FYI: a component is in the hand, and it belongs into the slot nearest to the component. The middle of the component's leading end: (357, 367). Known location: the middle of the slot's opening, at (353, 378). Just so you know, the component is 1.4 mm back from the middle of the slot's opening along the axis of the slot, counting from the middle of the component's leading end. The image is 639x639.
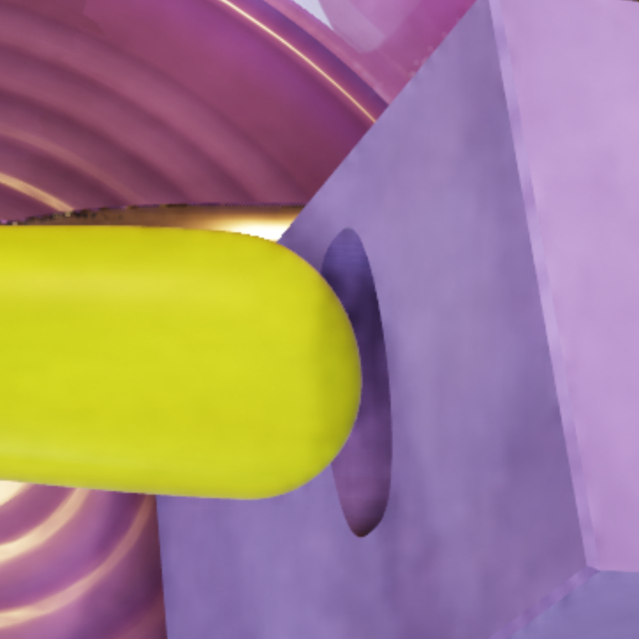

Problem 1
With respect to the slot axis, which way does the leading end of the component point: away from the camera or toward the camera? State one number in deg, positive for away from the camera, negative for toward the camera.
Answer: -1
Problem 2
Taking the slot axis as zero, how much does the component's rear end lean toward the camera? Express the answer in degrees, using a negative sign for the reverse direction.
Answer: -1
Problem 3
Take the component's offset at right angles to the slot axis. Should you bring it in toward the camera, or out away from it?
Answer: Out away from it
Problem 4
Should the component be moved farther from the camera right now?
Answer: Yes
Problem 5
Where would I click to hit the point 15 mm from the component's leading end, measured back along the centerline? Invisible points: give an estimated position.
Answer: (187, 358)
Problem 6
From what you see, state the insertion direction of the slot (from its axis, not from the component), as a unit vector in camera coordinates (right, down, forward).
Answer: [0.90, 0.11, 0.43]
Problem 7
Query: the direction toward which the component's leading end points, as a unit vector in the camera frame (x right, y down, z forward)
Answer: [0.91, 0.10, 0.41]
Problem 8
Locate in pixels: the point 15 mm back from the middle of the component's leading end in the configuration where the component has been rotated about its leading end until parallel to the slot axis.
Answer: (189, 356)
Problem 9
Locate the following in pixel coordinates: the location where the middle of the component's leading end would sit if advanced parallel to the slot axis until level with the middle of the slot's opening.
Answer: (372, 368)
